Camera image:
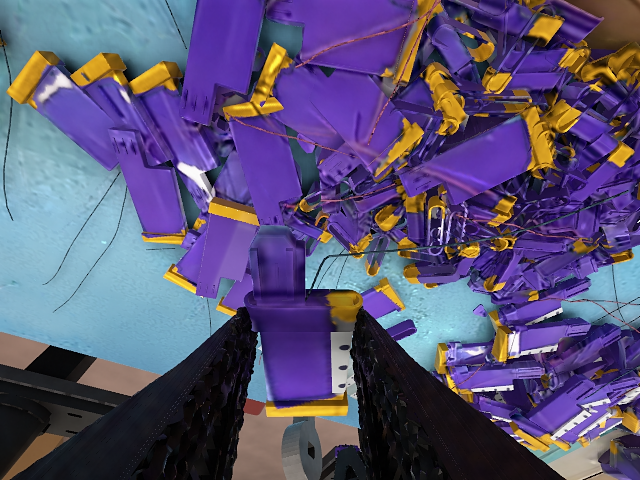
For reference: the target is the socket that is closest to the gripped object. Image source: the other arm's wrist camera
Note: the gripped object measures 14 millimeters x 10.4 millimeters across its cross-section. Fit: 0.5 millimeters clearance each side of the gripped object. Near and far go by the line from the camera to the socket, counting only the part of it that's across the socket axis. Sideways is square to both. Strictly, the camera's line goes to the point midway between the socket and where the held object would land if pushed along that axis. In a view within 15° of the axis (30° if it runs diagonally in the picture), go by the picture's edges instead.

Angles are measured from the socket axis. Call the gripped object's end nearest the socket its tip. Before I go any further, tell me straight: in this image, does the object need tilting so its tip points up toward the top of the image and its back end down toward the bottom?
No
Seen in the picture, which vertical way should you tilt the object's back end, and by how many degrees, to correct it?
Up, 13°
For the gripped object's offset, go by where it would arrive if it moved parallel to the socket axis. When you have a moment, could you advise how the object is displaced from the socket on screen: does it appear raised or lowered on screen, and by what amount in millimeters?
Lowered, 7.1 mm
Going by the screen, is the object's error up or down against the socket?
The error is down on the screen.
